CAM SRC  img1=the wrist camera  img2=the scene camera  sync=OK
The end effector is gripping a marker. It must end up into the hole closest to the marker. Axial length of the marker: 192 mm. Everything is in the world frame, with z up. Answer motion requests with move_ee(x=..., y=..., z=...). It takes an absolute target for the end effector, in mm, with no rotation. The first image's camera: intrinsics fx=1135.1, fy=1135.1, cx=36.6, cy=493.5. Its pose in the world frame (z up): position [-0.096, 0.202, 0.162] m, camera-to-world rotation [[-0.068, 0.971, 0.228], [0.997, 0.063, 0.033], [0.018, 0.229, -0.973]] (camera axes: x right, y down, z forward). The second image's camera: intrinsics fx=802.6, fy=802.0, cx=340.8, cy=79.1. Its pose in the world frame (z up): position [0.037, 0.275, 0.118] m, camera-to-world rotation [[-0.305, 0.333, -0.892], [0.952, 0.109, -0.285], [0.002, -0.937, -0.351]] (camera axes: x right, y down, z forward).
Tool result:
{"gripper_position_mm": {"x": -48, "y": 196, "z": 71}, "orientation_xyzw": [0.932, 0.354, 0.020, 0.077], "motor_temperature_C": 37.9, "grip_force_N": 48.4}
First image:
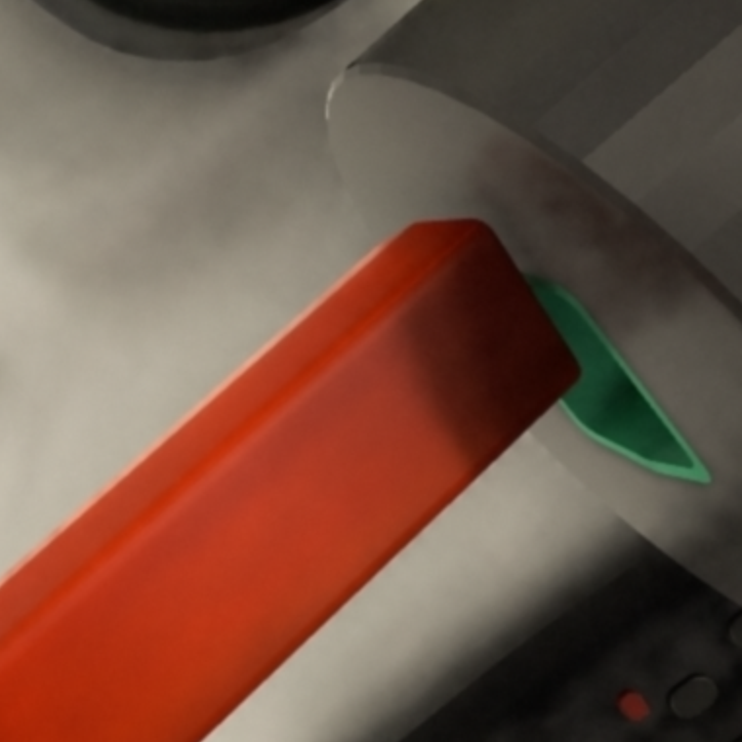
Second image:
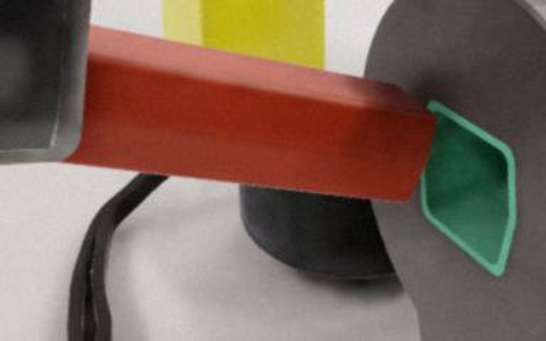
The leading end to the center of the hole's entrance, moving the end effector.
move_ee(x=-43, y=209, z=67)
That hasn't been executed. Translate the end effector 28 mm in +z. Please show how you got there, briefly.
Now at {"x": -48, "y": 196, "z": 71}
Move by {"x": 0, "y": 0, "z": 28}
x: -48 + 0 = -48
y: 196 + 0 = 196
z: 71 + 28 = 99
Answer: move_ee(x=-48, y=196, z=99)
